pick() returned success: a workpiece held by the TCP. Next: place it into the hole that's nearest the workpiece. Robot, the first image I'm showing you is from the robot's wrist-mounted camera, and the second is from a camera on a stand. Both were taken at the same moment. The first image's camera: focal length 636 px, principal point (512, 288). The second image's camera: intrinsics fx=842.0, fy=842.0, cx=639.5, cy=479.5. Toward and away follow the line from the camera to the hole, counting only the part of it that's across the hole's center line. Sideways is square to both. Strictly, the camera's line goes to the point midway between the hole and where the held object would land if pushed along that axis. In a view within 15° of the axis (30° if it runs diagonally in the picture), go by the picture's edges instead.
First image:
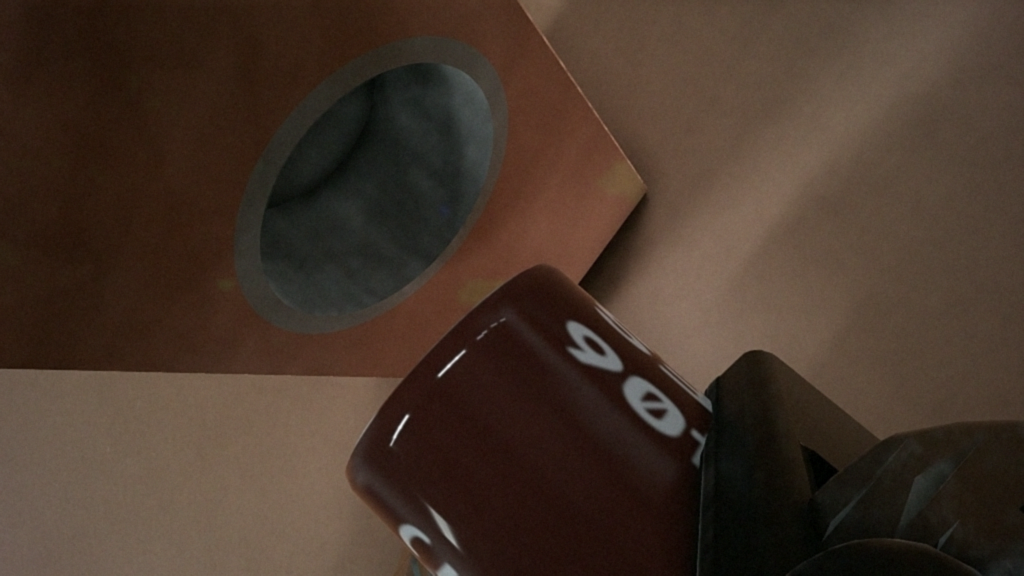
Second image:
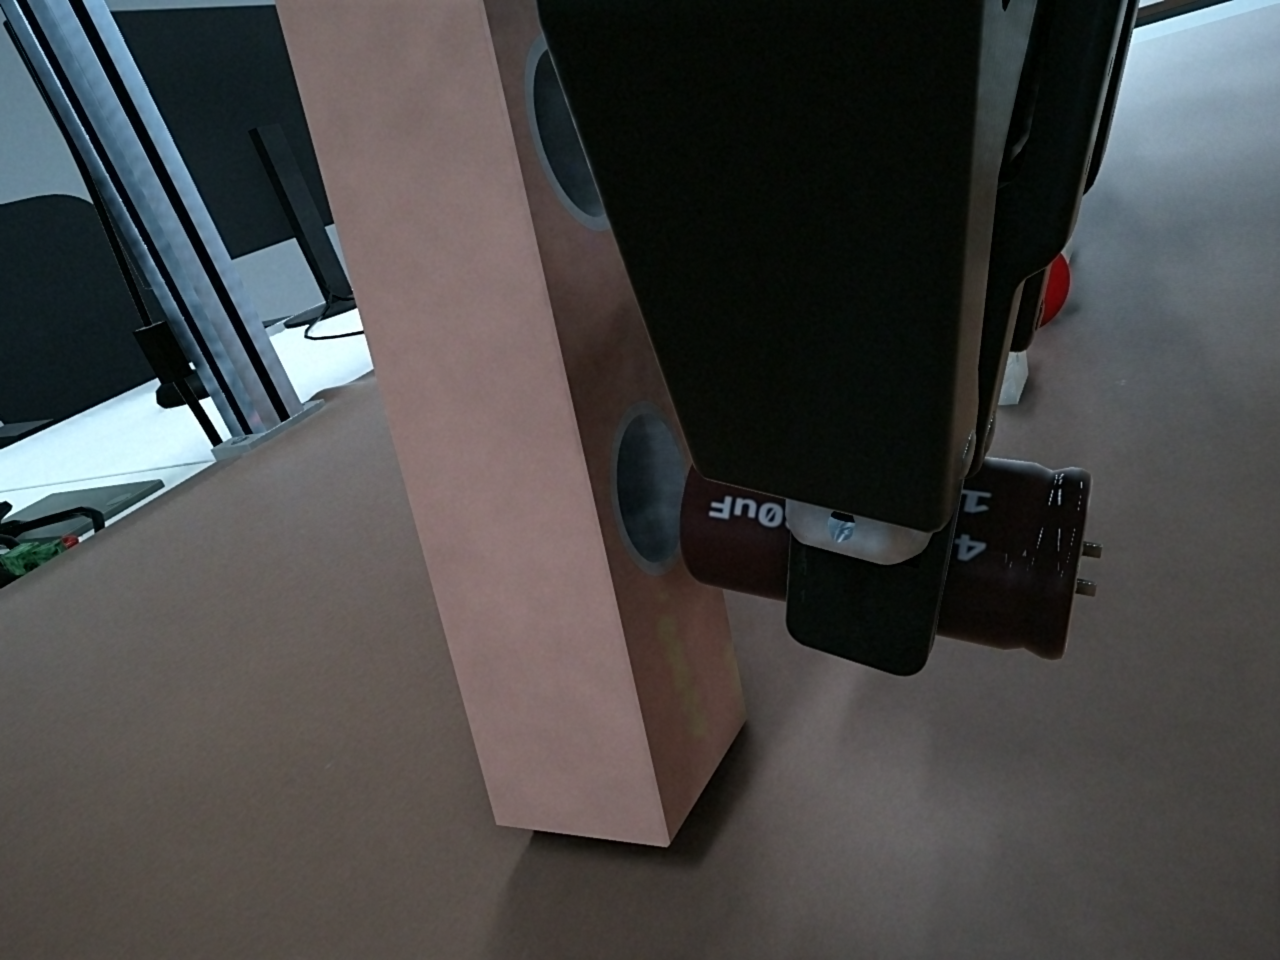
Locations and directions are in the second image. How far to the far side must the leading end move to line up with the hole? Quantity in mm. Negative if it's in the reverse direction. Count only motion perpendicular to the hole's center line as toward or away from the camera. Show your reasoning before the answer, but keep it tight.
The second image: leading end at (712, 504), hole at (653, 487)
The first image: leading end at (451, 367), hole at (391, 200)
Let g be the gap along the axis, d the offset away from the second image's camera, and s the offset downward in the second image
s ≈ 4.2 mm
In the second image it looks 10.3 mm out along the axis: 0.89 g + 0.45 d - 0.01 s = 10.3
In the first image it looks 9.1 mm across the axis (down is positive): -0.99 d + 0.11 s = 9.1
Solving: g = 16.0 mm, d = -8.7 mm
Answer: 8.7
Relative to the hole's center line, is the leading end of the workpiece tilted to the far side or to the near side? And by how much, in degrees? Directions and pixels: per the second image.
far side, 1 degree
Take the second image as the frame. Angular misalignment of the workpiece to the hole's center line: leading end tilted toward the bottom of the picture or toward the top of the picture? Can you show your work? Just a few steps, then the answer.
Leading end at (712, 504)
50 mm back along its center line: (1006, 554)
If it were straight, that would be at (1009, 482)
The difference has a component of 71.7 px toward the bottom of the picture
At about 6.48 px/mm, that's 71.7 / 6.48 = 11.1 mm
Its back end leans asin(11.1 / 50) = 13° that way, so its leading end points toward the top of the picture
Answer: up
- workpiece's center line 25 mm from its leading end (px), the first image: (644, 551)
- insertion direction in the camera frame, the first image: [-0.71, -0.58, 0.39]
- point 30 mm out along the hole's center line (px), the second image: (798, 474)
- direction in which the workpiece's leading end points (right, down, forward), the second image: [-0.87, -0.14, 0.48]
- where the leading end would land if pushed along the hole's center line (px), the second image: (635, 510)
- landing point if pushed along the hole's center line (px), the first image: (352, 276)
